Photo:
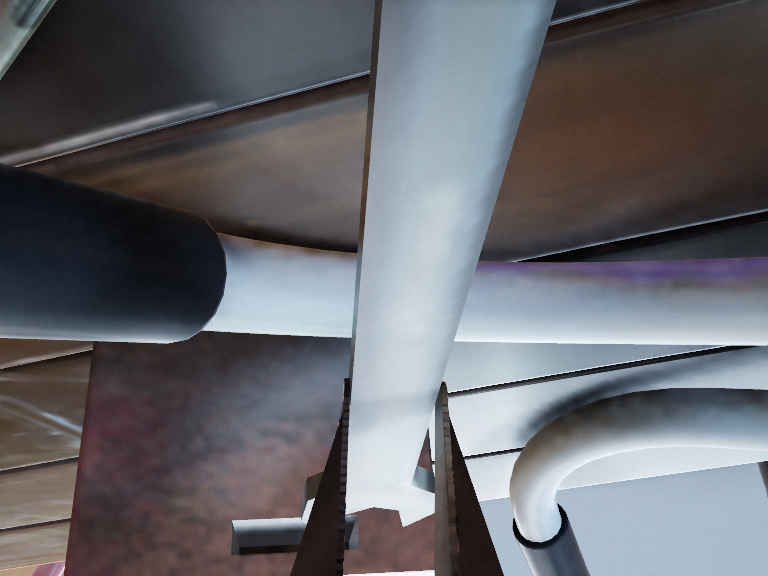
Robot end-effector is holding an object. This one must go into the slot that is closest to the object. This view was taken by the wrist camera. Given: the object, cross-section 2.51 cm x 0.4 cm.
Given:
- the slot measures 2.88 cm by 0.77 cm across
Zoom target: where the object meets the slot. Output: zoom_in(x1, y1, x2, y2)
zoom_in(150, 196, 530, 576)
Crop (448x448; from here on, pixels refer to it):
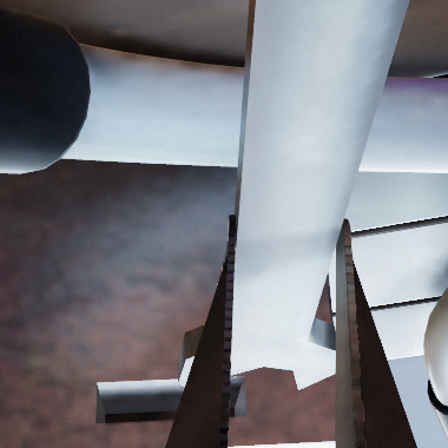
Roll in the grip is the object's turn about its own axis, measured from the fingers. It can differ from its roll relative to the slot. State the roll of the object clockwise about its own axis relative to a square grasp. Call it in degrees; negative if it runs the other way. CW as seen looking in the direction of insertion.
-5
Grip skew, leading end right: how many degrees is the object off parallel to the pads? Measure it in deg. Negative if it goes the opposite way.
0
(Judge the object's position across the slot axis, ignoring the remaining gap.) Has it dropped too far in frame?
Yes
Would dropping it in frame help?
No
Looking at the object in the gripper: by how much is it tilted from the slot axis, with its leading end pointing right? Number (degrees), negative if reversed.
+1
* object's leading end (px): (256, 380)
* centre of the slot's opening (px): (171, 399)
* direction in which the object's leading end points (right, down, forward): [-0.08, 0.54, 0.83]
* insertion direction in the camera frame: [-0.10, 0.50, 0.86]
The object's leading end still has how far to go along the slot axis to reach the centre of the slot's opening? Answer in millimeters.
Can't tell exactly when looking along the axis: roughly 30 to 50 mm. A side view would help.
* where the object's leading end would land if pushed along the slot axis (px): (241, 421)
